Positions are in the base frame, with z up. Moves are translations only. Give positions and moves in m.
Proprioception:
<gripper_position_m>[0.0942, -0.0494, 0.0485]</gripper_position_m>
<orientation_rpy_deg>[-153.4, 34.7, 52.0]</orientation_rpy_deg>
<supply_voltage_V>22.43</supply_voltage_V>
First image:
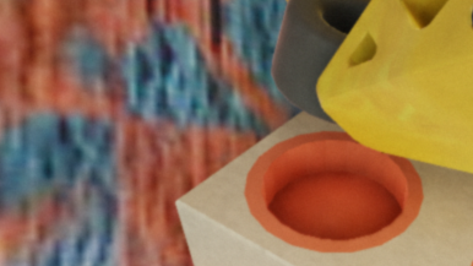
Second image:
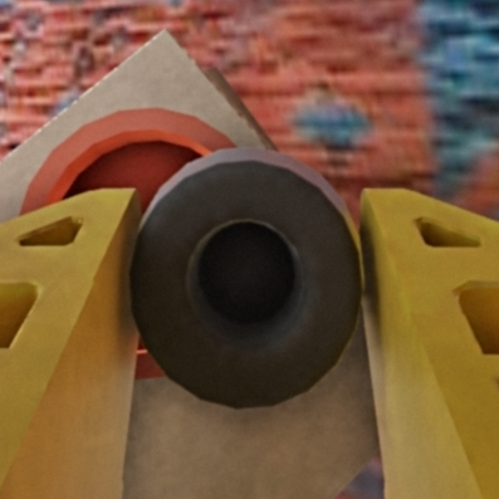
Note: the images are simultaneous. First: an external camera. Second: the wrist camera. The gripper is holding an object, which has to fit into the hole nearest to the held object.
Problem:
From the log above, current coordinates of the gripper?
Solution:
[0.0942, -0.0494, 0.0485]
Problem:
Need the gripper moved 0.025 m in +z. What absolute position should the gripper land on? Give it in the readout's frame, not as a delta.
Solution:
[0.0942, -0.0494, 0.0735]
